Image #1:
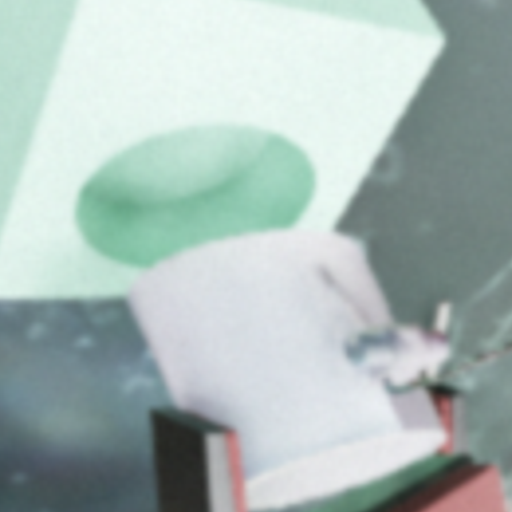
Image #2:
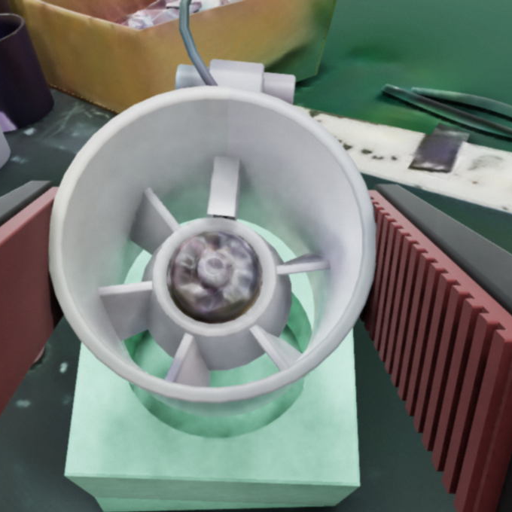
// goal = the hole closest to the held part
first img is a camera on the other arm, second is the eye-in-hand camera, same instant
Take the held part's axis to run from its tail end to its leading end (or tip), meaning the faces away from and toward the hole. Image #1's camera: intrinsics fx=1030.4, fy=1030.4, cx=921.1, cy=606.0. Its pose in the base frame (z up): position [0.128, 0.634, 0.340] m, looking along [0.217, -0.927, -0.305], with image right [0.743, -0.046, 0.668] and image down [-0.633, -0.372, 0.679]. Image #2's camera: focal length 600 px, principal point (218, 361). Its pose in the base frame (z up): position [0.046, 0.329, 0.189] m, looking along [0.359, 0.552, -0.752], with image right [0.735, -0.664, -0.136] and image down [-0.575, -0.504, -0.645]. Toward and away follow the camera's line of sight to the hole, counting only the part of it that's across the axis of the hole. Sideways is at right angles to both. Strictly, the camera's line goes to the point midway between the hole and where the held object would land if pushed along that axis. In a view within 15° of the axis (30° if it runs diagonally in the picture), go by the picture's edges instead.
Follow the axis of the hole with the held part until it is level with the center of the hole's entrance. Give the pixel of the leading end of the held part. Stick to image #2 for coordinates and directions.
(217, 344)

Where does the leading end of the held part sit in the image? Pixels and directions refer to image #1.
(250, 276)

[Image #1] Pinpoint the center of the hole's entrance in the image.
(203, 201)

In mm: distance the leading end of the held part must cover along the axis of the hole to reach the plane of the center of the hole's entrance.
23.3 mm

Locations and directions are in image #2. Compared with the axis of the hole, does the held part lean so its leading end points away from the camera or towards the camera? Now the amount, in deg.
Away, 13°

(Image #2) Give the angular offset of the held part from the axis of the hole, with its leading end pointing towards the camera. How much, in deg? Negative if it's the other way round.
-13

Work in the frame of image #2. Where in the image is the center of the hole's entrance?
(217, 343)

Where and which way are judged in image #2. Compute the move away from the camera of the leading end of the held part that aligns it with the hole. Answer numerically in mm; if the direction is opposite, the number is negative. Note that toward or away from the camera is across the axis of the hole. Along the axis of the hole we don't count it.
0.2

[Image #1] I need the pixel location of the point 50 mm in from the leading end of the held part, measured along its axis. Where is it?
(332, 454)

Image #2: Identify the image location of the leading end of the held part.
(216, 310)

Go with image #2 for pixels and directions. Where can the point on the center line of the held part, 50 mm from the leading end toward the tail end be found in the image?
(212, 247)

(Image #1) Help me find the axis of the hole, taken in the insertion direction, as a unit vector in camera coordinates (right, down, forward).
[-0.53, -0.85, 0.01]

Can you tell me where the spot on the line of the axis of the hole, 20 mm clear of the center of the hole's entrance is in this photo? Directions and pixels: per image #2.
(216, 315)

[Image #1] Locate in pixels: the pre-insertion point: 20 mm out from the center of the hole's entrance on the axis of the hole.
(243, 265)

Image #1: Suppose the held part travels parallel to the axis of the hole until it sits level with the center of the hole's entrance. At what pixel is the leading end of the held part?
(203, 202)

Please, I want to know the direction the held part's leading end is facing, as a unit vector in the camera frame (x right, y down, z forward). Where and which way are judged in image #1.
[-0.37, -0.92, -0.11]
